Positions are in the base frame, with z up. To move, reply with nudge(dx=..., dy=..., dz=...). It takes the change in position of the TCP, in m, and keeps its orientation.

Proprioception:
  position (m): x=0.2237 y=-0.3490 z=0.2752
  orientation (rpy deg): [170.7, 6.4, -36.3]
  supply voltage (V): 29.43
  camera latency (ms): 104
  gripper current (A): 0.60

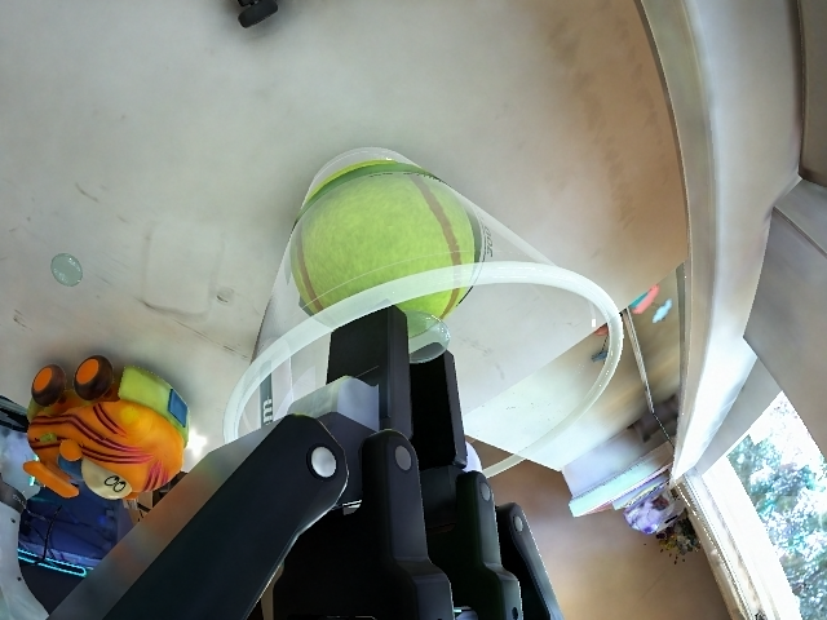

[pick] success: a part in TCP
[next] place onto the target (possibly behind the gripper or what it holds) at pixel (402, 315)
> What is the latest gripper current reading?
0.60 A
